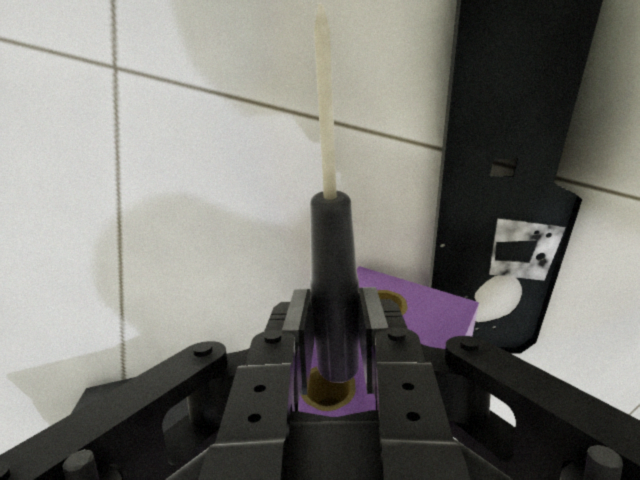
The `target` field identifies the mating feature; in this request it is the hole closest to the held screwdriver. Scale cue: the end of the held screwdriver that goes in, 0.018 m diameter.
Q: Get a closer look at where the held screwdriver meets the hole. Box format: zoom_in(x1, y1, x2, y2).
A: zoom_in(200, 200, 440, 440)
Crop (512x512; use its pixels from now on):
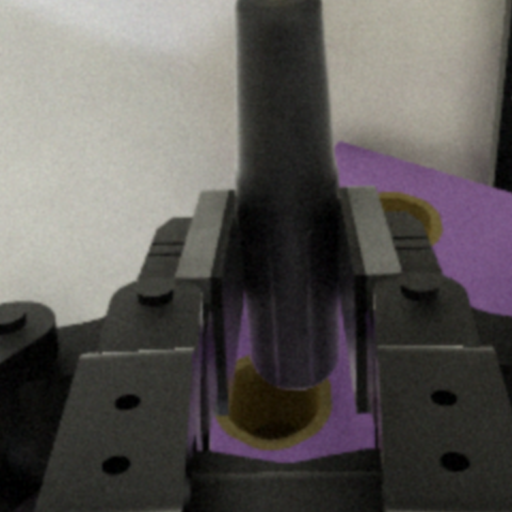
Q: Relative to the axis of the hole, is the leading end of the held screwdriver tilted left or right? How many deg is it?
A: 0°
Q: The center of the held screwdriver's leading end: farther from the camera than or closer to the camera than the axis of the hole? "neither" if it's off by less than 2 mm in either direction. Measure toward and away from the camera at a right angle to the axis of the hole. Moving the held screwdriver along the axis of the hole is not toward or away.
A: closer
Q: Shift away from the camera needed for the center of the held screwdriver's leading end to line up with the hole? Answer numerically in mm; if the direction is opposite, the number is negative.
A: 2.7
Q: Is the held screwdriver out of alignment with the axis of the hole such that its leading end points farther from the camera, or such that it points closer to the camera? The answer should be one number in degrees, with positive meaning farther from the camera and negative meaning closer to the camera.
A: 0
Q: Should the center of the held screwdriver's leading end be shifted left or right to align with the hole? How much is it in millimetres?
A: 5.1 mm left
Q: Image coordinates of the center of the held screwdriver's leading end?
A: (295, 361)
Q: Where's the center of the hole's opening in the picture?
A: (272, 396)
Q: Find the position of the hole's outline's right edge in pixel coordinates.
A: (321, 394)
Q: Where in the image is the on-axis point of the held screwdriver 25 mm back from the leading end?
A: (291, 270)
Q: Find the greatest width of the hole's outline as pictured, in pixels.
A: 97
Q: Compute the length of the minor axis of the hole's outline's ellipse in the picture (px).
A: 81
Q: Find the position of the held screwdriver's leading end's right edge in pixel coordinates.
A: (336, 359)
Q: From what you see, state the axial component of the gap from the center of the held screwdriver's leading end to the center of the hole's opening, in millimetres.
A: 13.8
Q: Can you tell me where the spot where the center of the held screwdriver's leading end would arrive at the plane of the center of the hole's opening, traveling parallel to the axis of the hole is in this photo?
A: (297, 406)
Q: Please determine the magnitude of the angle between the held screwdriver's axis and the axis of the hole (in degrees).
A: 0
